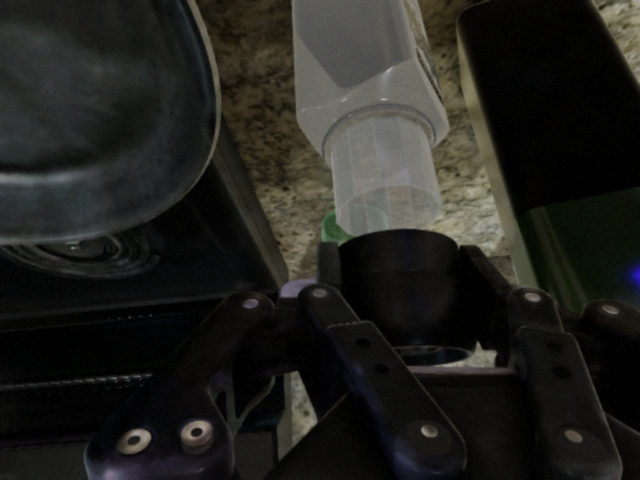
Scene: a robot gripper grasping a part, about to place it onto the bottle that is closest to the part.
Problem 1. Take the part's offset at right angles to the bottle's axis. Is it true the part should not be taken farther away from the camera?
Yes
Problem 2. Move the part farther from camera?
No
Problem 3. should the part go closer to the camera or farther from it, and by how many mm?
closer to the camera, 4.9 mm
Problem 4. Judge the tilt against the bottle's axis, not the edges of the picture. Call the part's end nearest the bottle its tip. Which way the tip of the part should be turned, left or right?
It should be turned to the left.
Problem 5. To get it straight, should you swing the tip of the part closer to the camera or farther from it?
farther
